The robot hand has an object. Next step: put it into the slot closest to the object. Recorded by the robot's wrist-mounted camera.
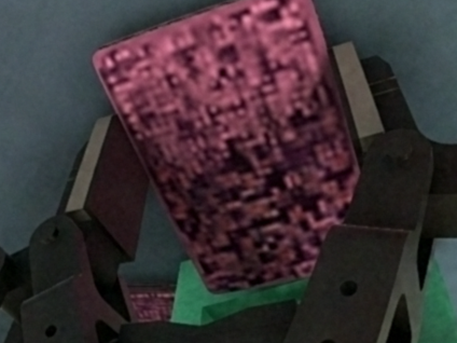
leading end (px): (295, 273)
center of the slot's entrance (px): (282, 295)
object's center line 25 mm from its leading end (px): (272, 217)
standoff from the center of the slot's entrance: 7.2 mm
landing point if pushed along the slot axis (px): (302, 286)

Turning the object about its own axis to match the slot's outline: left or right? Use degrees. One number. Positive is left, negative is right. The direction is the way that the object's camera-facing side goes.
-1

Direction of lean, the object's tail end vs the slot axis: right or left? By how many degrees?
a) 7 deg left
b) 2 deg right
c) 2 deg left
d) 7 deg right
d

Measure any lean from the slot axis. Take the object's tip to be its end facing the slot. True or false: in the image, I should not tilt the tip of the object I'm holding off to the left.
True

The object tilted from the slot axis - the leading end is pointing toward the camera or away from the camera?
toward

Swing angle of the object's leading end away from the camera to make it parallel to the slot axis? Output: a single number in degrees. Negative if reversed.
3
